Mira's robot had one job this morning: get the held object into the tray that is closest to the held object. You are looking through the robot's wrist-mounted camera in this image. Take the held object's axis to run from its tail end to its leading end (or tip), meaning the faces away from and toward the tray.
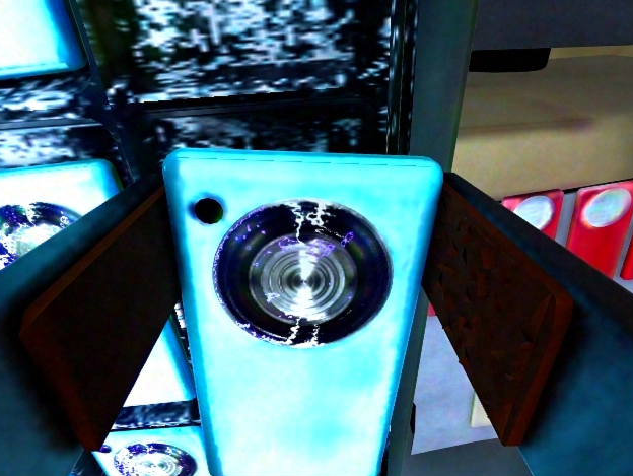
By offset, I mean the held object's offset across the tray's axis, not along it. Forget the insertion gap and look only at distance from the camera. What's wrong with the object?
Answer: Too close to the camera.
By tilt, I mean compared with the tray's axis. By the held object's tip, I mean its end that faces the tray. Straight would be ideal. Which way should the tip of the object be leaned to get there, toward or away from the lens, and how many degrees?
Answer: Toward the lens, 2°
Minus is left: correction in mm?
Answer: -7.1 mm
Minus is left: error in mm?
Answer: 7.1 mm
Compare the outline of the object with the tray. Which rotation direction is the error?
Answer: Clockwise
